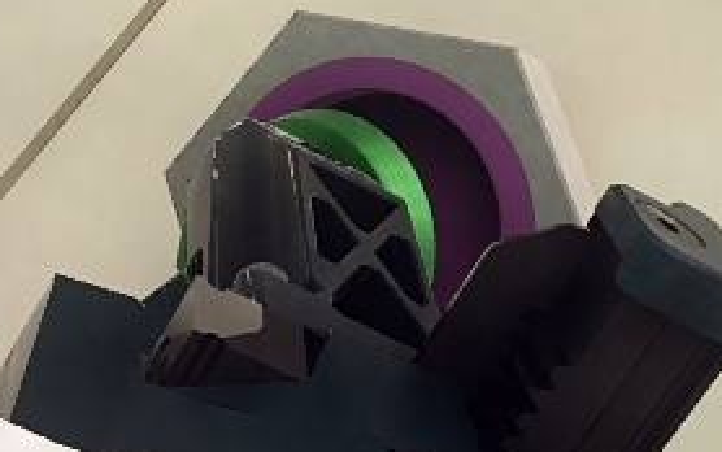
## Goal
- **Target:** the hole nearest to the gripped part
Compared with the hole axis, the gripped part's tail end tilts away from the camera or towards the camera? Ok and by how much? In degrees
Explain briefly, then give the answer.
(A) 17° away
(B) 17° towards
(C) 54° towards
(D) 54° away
Leading end at (319, 242)
10 mm back along its center line: (281, 243)
If it were straight, that would be at (298, 245)
The difference has a component of 18.4 px away from the camera
At about 6.29 px/mm, that's 18.4 / 6.29 = 2.9 mm
Its tail end leans asin(2.9 / 10) = 17° that way, so its leading end points towards the camera
So: A
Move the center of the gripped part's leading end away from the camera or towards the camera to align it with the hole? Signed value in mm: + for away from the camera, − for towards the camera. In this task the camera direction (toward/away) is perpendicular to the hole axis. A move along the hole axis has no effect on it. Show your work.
Leading end at (319, 242), hole at (365, 221)
Gap along the axis ≈ 9.7 mm
Pushed straight in, it lands at (337, 239)
Its miss has a component of 30.8 px away from the camera
Scale that way ≈ 5.91 px/mm
Offset = 30.8 / 5.91 = 5.2 mm
So: -5.2
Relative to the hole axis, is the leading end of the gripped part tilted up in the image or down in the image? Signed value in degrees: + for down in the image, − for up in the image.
4
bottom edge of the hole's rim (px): (388, 357)
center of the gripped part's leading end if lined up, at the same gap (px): (348, 223)
